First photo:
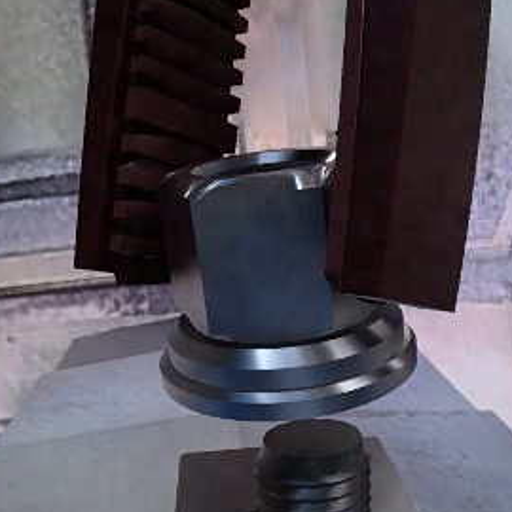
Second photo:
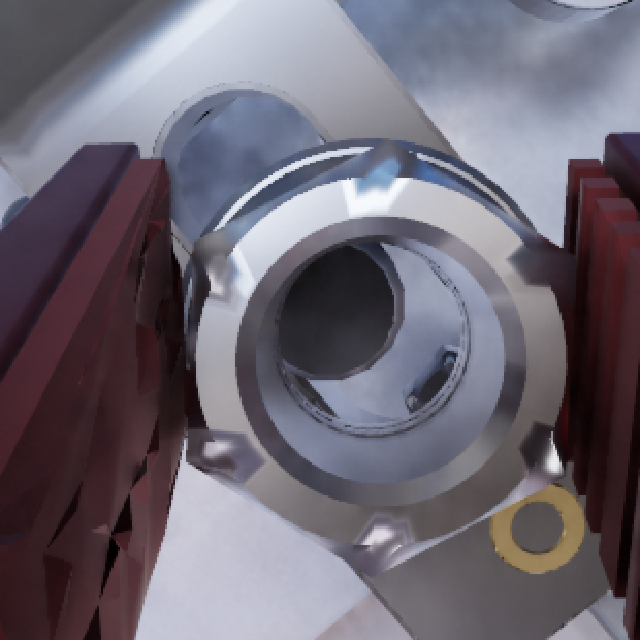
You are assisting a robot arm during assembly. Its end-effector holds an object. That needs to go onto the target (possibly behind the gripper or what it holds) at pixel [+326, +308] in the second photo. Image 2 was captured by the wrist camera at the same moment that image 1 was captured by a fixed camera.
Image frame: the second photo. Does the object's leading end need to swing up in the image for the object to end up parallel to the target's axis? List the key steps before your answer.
Leading end at (369,333)
20 mm back along its center line: (378,354)
If it were straight, that would be at (385,385)
The difference has a component of 30.5 px up in the image
At about 15.2 px/mm, that's 30.5 / 15.2 = 2.0 mm
Its rear end leans asin(2.0 / 20) = 6° that way, so its leading end points down in the image
Final answer: Yes
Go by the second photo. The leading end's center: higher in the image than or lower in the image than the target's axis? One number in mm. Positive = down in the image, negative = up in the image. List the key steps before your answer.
Leading end at (369,333), target at (326,308)
Gap along the axis ≈ 9.2 mm
Pushed straight on, it lands at (364,316)
Its miss has a component of 8.0 px down in the image
Scale that way ≈ 10.76 px/mm
Offset = 8.0 / 10.76 = 0.7 mm
Final answer: 0.7
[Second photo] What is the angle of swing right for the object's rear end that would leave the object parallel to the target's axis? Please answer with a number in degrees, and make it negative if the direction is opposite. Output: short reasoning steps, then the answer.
Leading end at (369,333)
20 mm back along its center line: (378,354)
If it were straight, that would be at (385,385)
The difference has a component of 7.4 px left
At about 15.44 px/mm, that's 7.4 / 15.44 = 0.5 mm
Its rear end leans asin(0.5 / 20) = 1° that way, so its leading end points right
Final answer: 1
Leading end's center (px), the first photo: (288,361)
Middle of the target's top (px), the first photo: (312,436)
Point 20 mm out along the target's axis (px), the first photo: (304,278)
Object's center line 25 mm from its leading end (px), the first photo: (265,161)
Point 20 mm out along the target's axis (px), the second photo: (329,348)
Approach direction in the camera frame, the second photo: [-0.02, -0.12, 0.99]
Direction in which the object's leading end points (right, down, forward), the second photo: [0.00, -0.02, 1.00]
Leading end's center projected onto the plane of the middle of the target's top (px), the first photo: (292,429)
